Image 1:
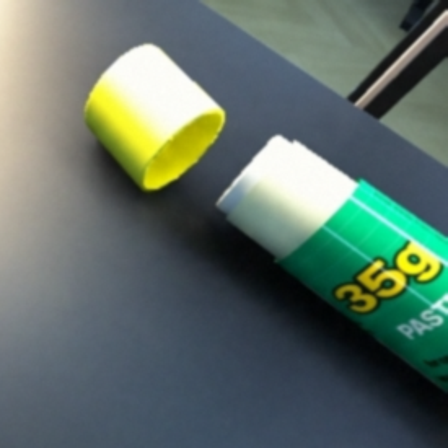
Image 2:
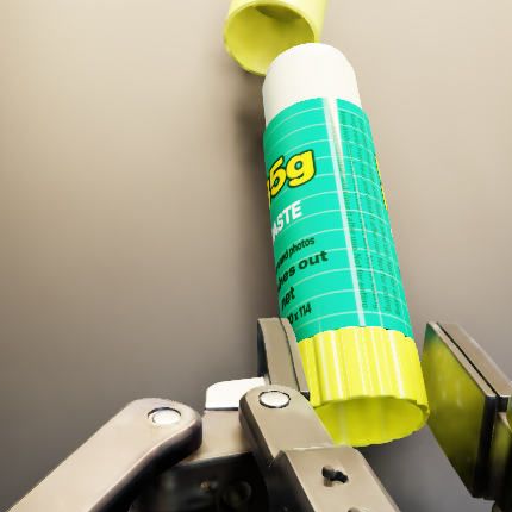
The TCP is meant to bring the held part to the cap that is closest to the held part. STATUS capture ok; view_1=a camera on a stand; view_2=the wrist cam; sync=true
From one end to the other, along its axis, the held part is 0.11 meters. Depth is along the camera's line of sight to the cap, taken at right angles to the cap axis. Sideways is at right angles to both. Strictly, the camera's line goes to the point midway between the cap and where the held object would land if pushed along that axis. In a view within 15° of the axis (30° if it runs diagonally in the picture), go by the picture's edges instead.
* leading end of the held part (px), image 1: (244, 171)
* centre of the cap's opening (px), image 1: (181, 153)
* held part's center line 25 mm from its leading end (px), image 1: (315, 223)
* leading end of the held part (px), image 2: (306, 75)
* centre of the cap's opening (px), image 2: (270, 40)
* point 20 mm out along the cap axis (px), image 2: (258, 85)
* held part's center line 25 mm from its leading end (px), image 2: (316, 137)
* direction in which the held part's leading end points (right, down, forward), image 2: [-0.01, -0.84, 0.54]
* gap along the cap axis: 14 mm
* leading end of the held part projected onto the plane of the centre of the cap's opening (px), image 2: (313, 43)
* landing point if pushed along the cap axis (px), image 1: (212, 139)
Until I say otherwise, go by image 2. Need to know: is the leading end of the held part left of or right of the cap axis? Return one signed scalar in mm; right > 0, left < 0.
13
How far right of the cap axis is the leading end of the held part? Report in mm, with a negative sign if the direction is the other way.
13
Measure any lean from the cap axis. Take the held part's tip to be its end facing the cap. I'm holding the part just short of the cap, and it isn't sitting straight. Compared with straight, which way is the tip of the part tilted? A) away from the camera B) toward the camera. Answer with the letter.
A
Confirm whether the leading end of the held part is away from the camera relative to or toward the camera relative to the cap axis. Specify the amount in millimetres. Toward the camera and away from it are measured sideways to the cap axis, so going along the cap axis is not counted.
2 mm toward
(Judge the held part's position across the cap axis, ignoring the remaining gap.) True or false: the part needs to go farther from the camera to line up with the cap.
True
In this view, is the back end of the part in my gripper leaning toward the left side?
No
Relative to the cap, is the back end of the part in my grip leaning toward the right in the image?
Yes
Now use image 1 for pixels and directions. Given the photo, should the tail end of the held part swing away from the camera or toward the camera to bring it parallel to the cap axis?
toward
